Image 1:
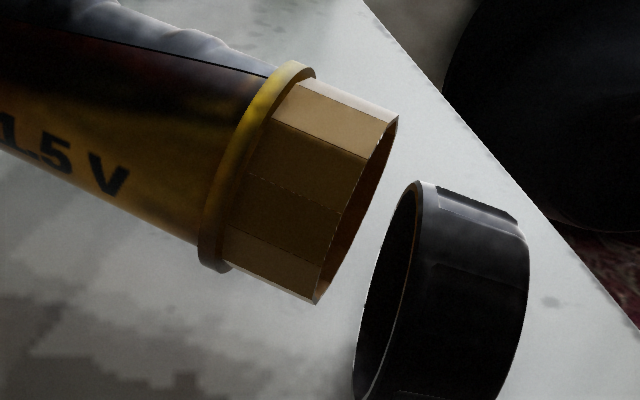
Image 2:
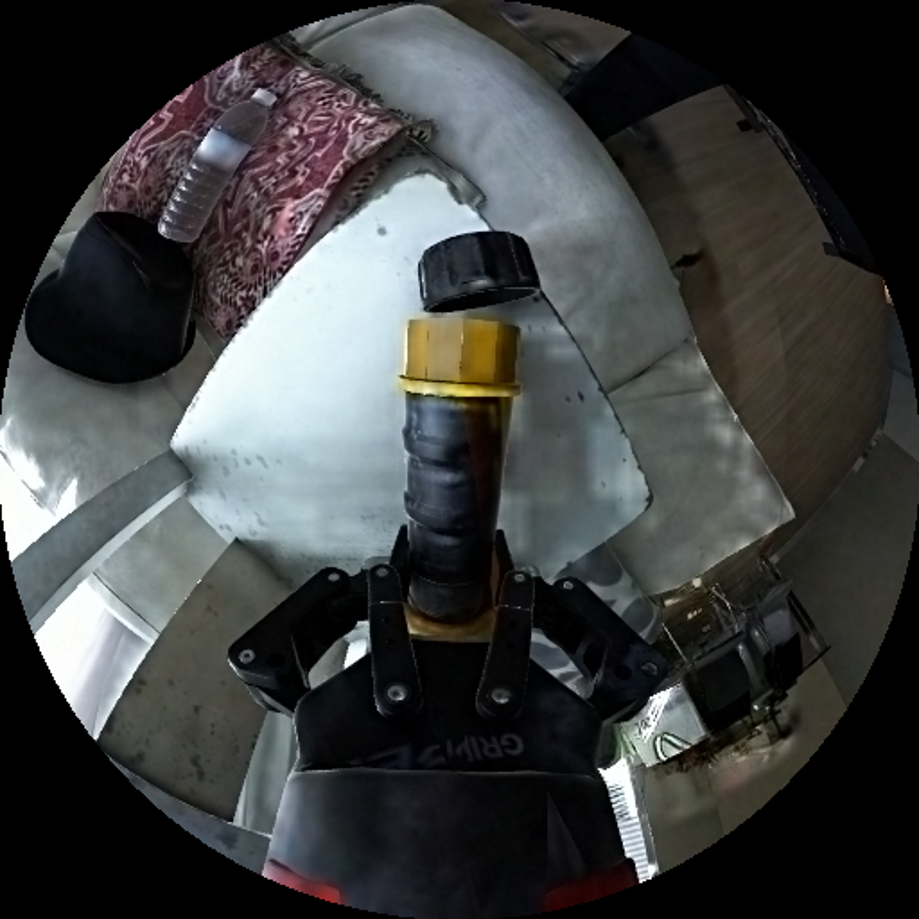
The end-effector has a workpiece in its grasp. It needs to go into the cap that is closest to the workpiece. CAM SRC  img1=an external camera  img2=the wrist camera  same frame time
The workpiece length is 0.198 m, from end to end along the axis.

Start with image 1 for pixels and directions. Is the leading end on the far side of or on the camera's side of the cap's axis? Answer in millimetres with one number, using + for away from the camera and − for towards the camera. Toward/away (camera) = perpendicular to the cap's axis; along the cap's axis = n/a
1

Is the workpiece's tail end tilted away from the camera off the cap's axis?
Yes

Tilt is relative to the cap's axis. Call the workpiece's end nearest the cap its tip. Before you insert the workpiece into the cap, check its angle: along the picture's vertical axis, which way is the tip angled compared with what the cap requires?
Down
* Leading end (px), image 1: (357, 211)
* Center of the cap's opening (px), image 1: (383, 293)
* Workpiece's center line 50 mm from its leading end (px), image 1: (158, 123)
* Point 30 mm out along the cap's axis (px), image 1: (250, 258)
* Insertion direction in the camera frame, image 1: [0.96, 0.26, 0.05]
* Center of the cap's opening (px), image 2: (482, 300)
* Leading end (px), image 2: (463, 324)
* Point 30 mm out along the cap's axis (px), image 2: (495, 366)
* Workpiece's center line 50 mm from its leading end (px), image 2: (456, 444)
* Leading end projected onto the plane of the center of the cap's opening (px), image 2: (458, 300)
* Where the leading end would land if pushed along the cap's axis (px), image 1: (400, 223)
